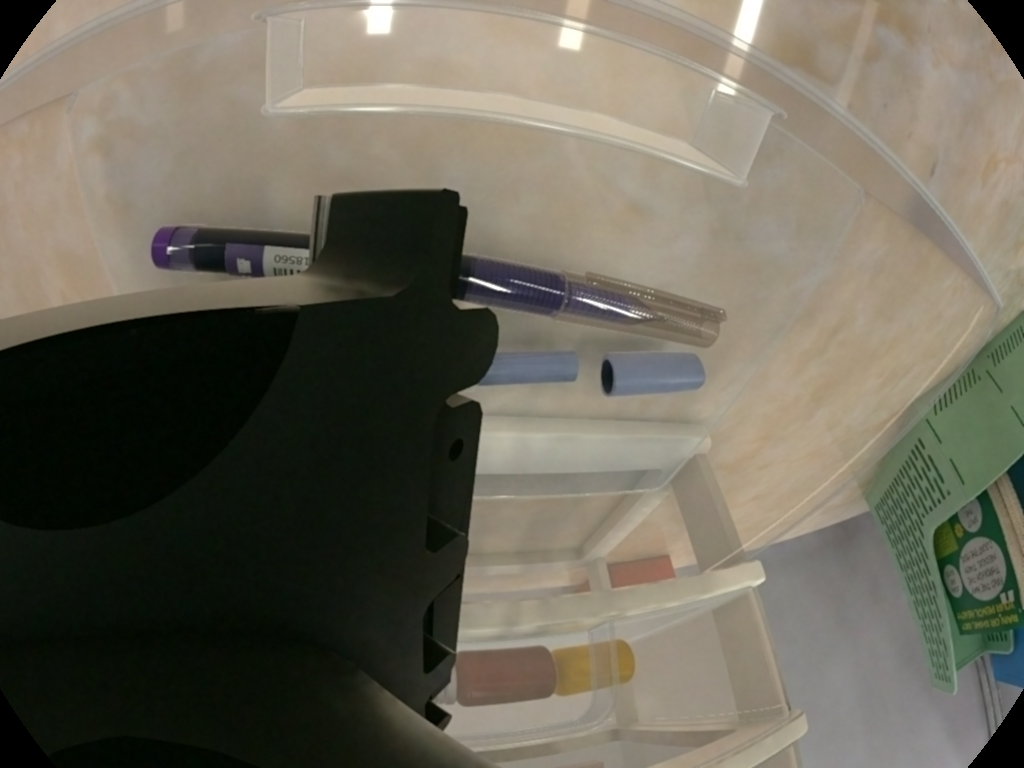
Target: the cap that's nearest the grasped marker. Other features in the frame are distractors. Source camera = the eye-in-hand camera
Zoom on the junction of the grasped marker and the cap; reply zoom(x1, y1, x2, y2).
zoom(480, 280, 640, 440)
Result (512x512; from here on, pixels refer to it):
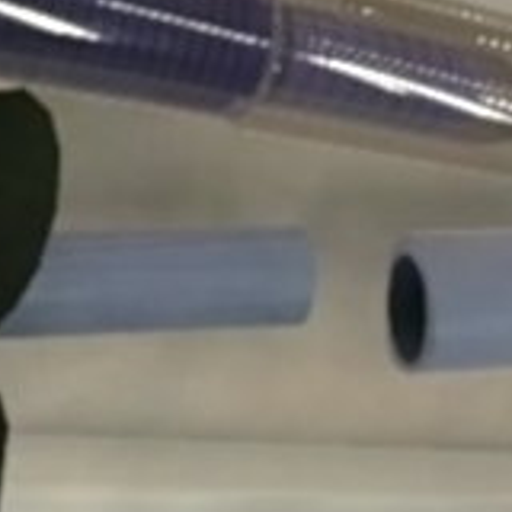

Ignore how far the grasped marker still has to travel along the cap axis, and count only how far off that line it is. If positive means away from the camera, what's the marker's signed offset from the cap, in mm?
+1.8 mm

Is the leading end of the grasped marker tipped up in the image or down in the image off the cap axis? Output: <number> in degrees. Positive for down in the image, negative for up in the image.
0.3

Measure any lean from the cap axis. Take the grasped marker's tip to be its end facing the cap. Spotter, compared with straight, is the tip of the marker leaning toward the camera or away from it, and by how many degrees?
Away from the camera, 7.3°

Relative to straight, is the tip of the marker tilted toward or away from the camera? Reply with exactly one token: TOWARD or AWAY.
AWAY

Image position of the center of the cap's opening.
(407, 309)

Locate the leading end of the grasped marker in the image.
(295, 274)

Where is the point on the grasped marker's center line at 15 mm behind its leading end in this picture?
(131, 280)

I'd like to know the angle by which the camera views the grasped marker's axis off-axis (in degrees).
67.0

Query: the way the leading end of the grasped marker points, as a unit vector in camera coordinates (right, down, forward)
[0.97, -0.04, 0.25]

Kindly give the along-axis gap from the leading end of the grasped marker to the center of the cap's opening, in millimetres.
9.8

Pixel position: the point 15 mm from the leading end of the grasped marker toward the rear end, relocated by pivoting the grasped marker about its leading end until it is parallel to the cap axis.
(126, 281)

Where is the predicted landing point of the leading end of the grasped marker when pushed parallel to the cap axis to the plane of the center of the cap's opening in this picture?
(398, 270)
